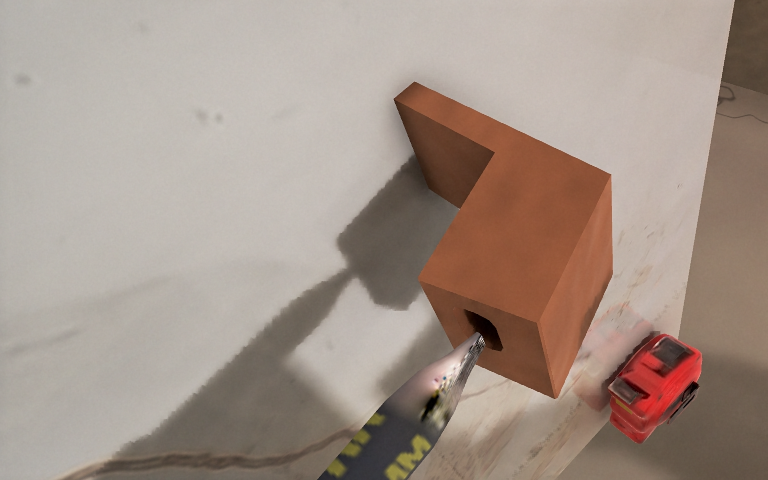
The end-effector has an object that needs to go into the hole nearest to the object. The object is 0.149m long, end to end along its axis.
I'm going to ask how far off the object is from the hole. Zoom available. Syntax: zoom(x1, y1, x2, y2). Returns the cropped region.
zoom(290, 140, 630, 480)
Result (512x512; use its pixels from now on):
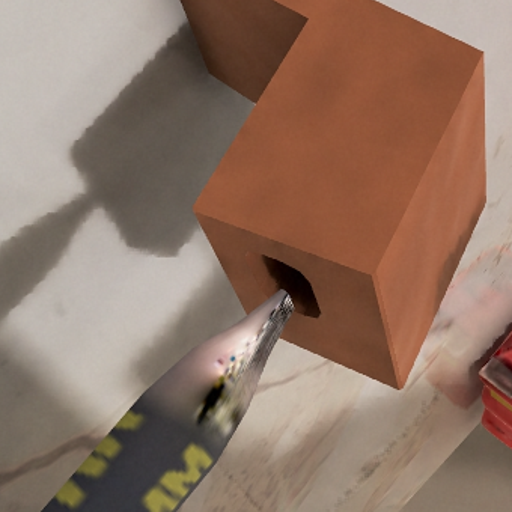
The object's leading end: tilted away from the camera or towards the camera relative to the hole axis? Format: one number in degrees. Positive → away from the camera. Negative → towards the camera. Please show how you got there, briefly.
If it were straight, the object would be seen about 71° from end-on
It's seen about 76° from end-on
Its rear end leans 76 - 71 = 5° away from the camera, so its leading end points towards the camera
Final answer: -5
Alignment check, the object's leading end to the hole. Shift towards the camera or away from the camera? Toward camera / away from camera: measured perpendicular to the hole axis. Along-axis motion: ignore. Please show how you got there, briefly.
Leading end at (288, 299), hole at (283, 286)
Gap along the axis ≈ 4.1 mm
Pushed straight in, it lands at (303, 269)
Its miss has a component of 24.1 px towards the camera
Scale that way ≈ 2.85 px/mm
Offset = 24.1 / 2.85 = 8.5 mm
Final answer: Away
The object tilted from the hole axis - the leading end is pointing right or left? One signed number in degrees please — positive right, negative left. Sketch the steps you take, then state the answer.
Leading end at (288, 299)
20 mm back along its center line: (173, 435)
If it were straight, that would be at (203, 457)
The difference has a component of 37.1 px left
At about 9.56 px/mm, that's 37.1 / 9.56 = 3.9 mm
Its rear end leans asin(3.9 / 20) = 11° that way, so its leading end points right
Final answer: 11
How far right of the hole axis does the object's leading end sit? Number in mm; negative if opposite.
1.2
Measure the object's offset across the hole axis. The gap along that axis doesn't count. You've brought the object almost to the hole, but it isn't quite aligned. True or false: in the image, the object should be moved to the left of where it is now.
True
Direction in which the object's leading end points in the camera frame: [0.67, -0.69, 0.26]
